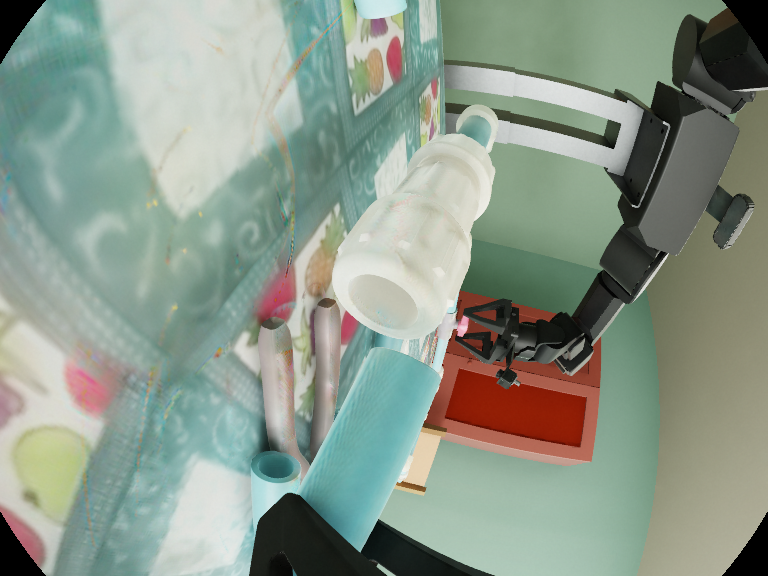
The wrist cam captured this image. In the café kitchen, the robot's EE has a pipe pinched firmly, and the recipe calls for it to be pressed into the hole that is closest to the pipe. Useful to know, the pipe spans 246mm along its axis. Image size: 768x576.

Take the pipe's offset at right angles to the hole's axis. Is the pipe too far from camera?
Yes
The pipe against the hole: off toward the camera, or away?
away
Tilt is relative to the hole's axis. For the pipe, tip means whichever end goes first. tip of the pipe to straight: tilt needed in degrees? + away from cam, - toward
+10.4°
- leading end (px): (407, 362)
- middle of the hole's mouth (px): (381, 304)
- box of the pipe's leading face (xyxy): [372, 343, 442, 379]
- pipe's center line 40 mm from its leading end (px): (341, 496)
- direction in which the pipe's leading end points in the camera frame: [0.42, -0.79, 0.45]
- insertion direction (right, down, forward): [0.41, -0.69, 0.60]
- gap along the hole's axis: 11.7 mm
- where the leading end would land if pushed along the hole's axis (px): (421, 330)
